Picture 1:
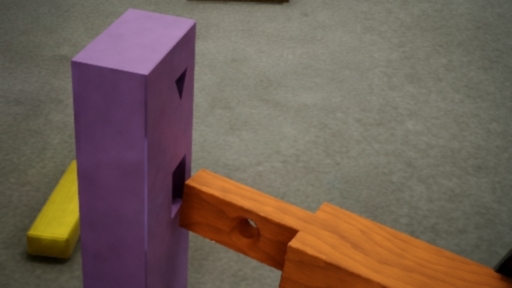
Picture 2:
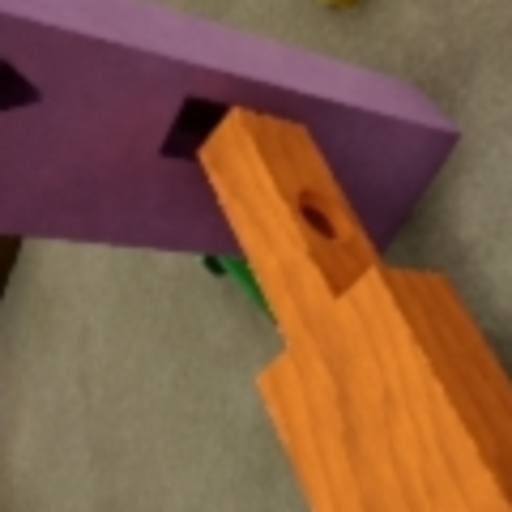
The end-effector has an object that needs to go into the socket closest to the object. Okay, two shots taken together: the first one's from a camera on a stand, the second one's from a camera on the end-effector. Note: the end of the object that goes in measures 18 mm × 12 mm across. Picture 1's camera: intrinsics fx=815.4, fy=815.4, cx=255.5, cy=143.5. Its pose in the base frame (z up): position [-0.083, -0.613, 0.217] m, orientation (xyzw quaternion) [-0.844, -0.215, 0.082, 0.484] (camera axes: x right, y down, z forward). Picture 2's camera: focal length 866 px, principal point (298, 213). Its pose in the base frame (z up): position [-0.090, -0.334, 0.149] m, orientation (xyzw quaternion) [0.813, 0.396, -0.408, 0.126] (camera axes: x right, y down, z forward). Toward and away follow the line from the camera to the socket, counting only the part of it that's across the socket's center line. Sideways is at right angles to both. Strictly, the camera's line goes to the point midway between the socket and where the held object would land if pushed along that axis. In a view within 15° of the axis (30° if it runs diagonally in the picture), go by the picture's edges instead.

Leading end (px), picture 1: (190, 197)
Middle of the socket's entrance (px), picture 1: (178, 186)
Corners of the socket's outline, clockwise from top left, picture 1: (185, 152), (184, 198), (171, 219), (172, 172)
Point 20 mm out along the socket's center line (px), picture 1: (235, 198)
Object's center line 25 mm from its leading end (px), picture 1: (255, 224)
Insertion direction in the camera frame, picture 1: [-0.96, -0.20, 0.19]
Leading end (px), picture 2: (251, 138)
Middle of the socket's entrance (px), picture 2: (215, 134)
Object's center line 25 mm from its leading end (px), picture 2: (305, 242)
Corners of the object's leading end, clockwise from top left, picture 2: (233, 105), (304, 124), (268, 167), (196, 151)
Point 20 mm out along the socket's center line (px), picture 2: (260, 199)
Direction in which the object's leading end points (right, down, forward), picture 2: [-0.40, -0.76, 0.52]
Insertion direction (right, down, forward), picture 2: [-0.45, -0.61, 0.65]
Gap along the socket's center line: 3 mm
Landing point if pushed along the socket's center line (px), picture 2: (244, 128)
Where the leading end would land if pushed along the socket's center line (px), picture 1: (181, 195)

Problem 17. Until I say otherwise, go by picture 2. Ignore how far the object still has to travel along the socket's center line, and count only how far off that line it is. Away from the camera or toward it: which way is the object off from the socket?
away

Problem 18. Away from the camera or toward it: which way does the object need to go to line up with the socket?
toward

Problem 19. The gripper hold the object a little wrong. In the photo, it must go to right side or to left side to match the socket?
Left side

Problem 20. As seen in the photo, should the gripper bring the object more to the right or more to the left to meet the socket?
It should bring it more to the left.

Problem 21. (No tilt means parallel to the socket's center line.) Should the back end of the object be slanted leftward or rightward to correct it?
It should be slanted rightward.

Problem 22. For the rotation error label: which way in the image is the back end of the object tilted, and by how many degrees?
Left, 7°

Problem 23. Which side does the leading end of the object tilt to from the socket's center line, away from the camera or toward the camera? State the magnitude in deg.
9° toward

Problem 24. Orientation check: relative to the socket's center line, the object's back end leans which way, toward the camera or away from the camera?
Away

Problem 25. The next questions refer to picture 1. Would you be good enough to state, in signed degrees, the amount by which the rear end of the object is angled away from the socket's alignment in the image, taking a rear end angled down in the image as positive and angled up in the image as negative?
+10°

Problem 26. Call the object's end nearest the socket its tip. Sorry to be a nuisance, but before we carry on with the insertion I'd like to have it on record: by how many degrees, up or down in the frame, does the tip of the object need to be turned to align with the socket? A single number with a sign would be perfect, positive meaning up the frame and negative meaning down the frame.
-10°

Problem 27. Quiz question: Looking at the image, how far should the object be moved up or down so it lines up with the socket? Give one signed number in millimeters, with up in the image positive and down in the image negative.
+3 mm

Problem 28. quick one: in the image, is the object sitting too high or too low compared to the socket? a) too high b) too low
b
